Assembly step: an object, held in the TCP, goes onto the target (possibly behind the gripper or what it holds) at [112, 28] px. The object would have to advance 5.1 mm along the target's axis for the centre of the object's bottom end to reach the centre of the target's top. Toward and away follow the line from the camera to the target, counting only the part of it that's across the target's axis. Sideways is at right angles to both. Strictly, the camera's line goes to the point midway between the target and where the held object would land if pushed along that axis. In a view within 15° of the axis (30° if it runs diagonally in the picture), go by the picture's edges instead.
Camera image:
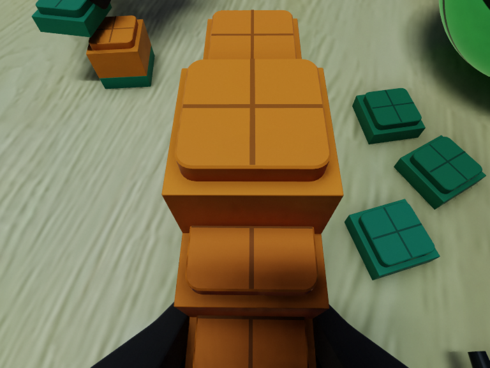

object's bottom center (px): (77, 19)
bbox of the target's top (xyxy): [86, 14, 136, 43]
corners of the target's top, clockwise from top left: (94, 16), (136, 14), (131, 41), (86, 43)
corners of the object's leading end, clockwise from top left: (65, 2), (112, 7), (91, 37), (40, 31)
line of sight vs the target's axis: 59 deg
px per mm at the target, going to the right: 1.6
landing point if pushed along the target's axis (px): (81, 27)
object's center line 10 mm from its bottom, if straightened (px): (69, 3)
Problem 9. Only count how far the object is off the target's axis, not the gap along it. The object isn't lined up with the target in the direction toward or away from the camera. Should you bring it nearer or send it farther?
Nearer
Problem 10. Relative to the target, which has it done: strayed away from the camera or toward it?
away
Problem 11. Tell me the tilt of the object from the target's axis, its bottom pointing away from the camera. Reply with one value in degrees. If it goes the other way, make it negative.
-2
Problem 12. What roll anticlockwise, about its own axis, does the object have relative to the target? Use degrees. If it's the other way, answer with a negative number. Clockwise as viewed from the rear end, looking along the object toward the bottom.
-13
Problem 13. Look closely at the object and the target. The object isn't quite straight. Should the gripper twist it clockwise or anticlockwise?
anticlockwise
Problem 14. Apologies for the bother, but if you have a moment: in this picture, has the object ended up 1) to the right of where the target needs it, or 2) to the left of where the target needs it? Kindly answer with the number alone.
2
